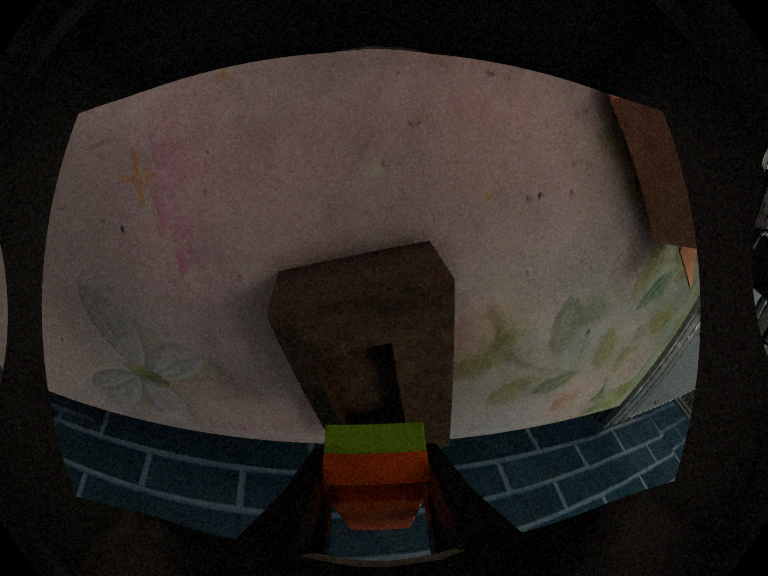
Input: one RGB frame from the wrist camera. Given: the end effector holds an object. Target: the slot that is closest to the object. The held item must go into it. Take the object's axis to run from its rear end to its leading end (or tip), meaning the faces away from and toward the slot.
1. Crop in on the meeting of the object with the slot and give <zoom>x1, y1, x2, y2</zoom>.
<zoom>240, 260, 520, 540</zoom>
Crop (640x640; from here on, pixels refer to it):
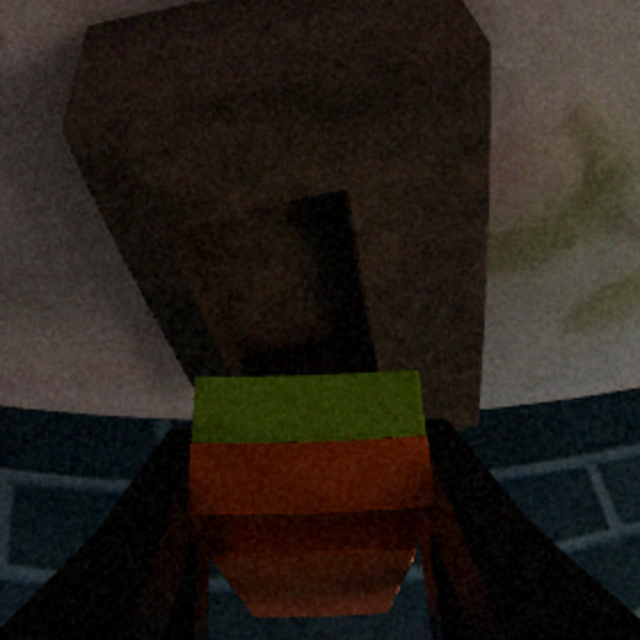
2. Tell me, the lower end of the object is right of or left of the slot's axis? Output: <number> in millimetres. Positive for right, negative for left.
0.5
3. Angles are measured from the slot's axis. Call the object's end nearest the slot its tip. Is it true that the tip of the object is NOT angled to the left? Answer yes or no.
yes
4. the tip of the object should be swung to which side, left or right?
left
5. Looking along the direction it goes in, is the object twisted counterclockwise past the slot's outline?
No.
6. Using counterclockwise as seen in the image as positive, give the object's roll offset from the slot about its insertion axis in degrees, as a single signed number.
-7.1
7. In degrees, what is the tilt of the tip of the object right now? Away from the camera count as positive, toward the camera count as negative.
-3.5°
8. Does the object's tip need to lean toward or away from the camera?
It needs to lean away from the camera.
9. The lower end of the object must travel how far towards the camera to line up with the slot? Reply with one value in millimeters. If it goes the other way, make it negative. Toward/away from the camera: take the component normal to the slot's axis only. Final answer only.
1.6
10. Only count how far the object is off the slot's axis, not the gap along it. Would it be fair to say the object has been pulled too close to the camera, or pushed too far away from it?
pushed
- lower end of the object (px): (312, 456)
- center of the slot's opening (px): (288, 317)
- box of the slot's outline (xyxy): [162, 188, 380, 406]
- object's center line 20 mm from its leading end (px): (316, 565)
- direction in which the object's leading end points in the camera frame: [-0.04, -0.60, 0.80]
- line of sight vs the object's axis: 68.9°
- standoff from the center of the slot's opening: 29.7 mm
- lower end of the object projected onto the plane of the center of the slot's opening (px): (291, 322)
